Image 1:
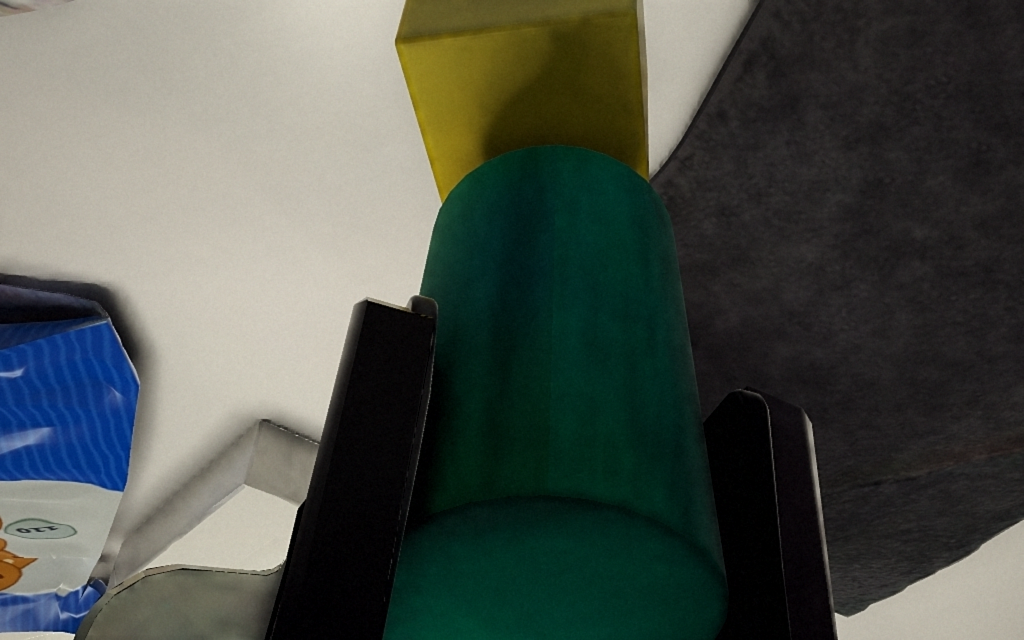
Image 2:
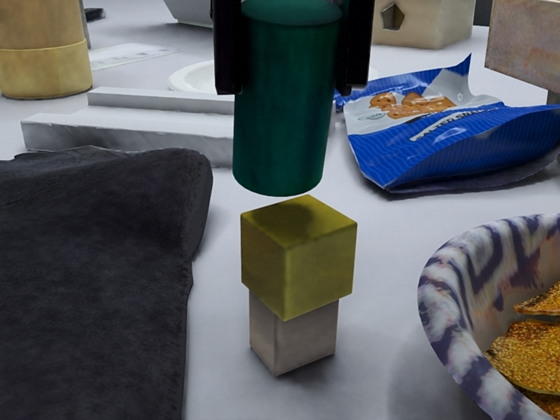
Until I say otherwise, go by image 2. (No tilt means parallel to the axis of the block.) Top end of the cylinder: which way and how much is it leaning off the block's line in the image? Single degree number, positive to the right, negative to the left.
4°
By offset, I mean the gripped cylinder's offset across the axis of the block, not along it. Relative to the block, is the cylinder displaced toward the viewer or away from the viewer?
Away from the viewer
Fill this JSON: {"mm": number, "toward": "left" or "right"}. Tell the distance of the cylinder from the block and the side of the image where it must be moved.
{"mm": 7, "toward": "right"}
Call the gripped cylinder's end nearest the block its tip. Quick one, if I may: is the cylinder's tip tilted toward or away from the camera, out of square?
Away
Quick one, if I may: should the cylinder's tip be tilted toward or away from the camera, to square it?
Toward
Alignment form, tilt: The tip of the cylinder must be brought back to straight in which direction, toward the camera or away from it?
The tip must be brought back 10° toward the camera.
